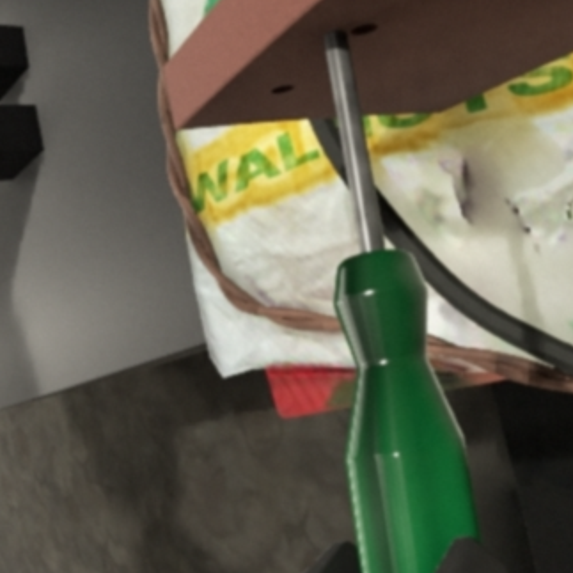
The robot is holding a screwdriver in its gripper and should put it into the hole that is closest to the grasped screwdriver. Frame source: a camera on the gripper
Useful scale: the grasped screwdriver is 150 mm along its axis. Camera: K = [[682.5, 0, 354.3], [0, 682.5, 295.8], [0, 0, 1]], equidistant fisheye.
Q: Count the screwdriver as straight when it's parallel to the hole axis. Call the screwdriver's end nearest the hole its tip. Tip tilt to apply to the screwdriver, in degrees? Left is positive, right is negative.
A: +2°
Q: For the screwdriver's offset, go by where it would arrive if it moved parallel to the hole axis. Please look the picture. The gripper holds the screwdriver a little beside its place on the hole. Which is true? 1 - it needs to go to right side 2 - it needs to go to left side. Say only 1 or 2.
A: 1
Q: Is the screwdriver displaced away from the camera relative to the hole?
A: No
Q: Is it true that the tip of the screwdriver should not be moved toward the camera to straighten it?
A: No
